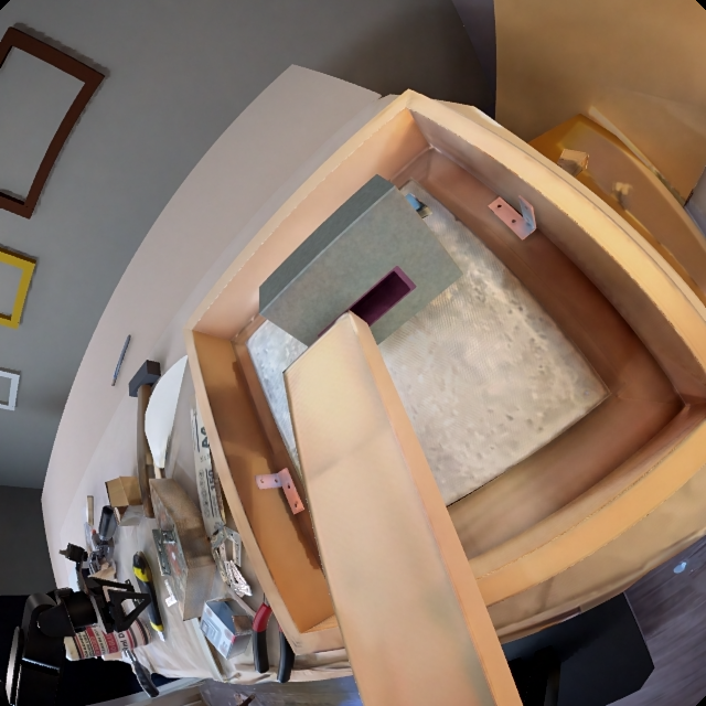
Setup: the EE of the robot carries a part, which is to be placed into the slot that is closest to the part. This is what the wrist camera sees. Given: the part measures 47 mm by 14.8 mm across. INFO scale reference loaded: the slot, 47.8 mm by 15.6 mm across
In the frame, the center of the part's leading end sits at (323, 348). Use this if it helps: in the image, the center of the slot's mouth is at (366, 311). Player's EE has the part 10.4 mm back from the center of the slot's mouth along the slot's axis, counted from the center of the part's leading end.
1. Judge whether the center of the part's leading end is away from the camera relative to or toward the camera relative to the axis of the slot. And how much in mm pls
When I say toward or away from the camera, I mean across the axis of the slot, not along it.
4.5 mm away

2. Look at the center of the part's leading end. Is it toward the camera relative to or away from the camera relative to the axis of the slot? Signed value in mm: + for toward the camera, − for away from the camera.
-4.5

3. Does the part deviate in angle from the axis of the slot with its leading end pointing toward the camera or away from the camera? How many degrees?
3° toward

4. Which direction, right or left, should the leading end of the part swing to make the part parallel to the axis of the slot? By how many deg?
1° right

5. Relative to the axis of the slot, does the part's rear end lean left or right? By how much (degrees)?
1° right
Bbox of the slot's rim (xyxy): [322, 270, 411, 347]
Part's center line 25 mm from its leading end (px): (334, 385)
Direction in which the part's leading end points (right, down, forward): [-0.26, -0.67, 0.70]
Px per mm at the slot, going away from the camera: 1.6
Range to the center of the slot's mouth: 17.1 cm
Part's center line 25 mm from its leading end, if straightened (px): (332, 384)
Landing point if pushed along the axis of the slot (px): (320, 335)
